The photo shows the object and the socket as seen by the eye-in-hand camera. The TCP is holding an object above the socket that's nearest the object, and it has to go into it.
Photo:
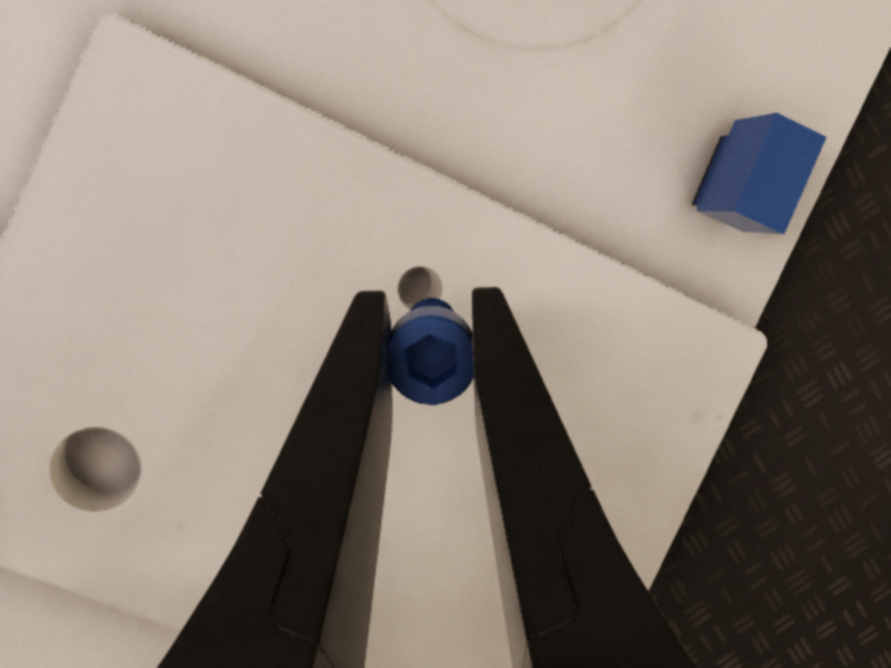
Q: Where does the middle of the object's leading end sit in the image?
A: (431, 321)
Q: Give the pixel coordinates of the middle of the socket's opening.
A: (420, 288)
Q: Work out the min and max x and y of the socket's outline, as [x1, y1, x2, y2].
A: [398, 266, 442, 310]
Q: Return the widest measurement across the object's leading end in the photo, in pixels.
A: 50
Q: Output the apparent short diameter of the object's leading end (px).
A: 48
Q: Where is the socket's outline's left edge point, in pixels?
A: (398, 289)
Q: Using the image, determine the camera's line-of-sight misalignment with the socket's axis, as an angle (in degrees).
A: 10
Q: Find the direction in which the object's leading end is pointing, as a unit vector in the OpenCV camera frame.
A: [-0.01, -0.21, 0.98]
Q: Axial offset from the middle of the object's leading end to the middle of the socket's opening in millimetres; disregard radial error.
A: Can't tell exactly when looking along the axis: roughly 26 to 46 mm. A look from the side would settle it.
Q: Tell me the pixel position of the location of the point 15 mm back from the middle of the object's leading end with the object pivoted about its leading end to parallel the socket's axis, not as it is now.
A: (447, 333)
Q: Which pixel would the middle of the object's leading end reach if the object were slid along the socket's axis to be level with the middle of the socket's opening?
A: (403, 300)
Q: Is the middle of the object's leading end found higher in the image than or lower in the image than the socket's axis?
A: lower
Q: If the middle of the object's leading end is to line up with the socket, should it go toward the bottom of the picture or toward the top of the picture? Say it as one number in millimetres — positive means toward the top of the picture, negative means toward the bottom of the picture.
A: 2.3
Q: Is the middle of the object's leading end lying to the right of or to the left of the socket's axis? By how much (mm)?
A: 3.4 mm left
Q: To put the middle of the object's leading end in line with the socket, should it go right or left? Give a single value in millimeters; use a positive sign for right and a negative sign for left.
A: 3.4
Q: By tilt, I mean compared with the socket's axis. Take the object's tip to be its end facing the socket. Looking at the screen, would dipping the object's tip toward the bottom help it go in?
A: Yes
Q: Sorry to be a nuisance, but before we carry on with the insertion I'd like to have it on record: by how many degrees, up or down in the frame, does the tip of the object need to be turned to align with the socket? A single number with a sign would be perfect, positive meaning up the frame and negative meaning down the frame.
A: -4°
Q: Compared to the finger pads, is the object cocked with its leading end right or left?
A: left
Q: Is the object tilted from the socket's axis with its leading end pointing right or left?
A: right
